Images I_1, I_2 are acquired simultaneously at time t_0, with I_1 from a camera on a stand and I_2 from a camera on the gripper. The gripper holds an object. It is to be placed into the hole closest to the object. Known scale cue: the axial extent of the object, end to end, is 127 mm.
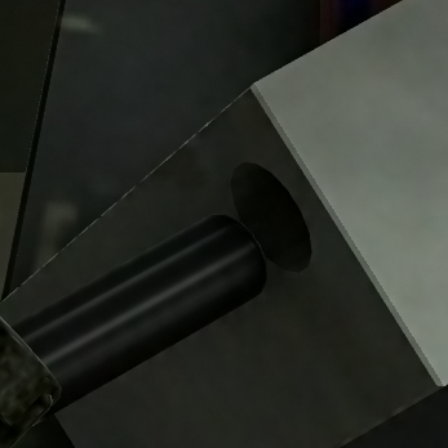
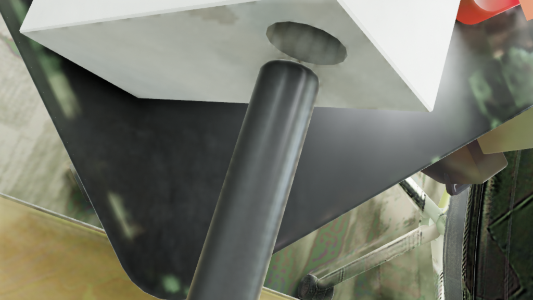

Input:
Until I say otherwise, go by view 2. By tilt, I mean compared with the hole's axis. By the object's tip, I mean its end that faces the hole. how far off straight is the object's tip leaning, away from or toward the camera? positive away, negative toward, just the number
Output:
+2°

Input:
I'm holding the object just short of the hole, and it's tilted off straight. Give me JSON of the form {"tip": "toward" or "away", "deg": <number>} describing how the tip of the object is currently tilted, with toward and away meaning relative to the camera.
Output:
{"tip": "away", "deg": 2}

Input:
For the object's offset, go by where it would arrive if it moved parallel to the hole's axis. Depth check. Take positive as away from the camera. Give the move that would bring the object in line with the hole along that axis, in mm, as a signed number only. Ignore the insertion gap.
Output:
-2.8

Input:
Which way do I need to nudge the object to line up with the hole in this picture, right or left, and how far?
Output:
Right, 0.9 mm

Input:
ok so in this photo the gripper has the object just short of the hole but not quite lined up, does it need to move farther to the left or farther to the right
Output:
farther to the right
